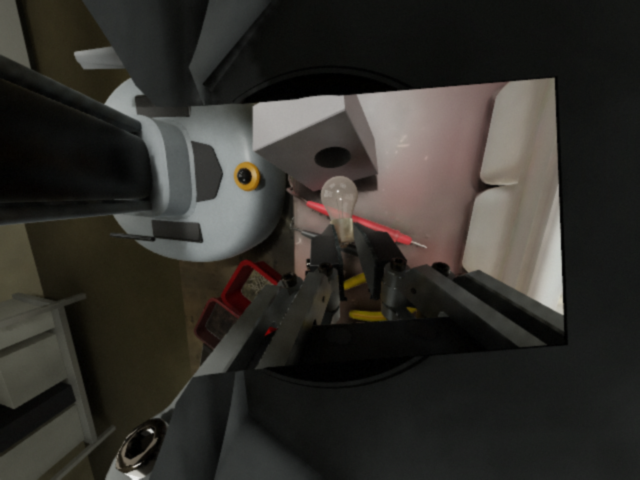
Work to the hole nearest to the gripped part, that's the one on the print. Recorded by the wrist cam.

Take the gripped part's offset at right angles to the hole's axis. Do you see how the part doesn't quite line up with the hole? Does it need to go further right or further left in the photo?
It needs to go further left.

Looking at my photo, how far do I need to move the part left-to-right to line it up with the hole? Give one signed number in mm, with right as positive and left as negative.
-2.4 mm

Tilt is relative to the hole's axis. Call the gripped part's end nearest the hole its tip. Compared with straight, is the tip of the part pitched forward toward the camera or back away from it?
The tip is pitched forward toward the camera.

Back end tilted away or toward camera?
away

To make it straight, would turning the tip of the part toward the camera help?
No
